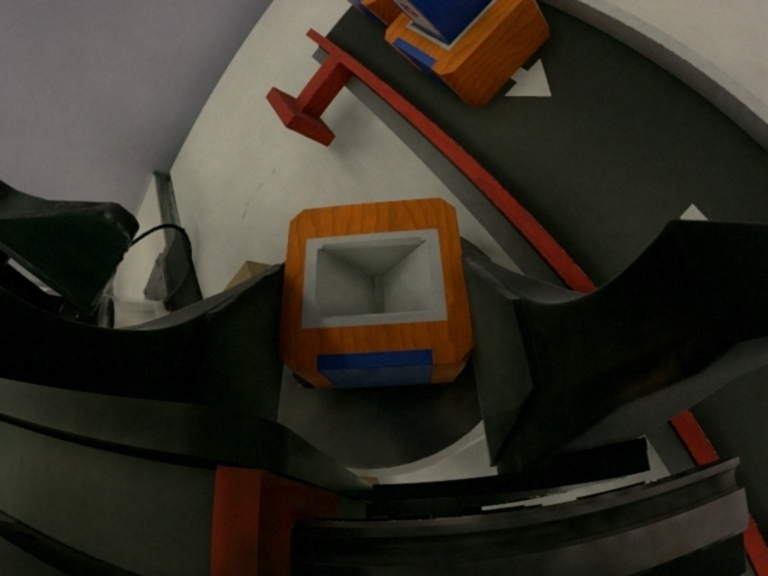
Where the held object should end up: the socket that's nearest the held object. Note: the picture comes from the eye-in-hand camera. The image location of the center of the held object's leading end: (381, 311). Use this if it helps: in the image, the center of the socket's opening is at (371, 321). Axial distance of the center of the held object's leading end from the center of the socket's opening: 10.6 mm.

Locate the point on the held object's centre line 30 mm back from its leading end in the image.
(372, 279)

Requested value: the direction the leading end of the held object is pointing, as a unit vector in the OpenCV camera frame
[0.09, 0.41, 0.91]

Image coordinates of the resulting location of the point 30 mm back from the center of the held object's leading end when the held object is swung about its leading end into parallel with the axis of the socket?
(367, 264)

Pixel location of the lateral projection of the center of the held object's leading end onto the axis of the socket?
(366, 308)

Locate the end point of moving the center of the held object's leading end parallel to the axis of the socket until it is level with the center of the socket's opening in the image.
(385, 324)

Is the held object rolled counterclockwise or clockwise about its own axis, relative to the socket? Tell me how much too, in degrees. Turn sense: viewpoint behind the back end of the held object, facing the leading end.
Counterclockwise, 5 degrees

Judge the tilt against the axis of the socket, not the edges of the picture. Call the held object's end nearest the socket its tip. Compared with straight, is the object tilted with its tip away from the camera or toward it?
It's tilted with its tip away from the camera.

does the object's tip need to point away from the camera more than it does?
no

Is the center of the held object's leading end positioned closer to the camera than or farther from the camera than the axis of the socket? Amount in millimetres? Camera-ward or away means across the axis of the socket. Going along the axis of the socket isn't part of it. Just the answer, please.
Closer, 4 mm
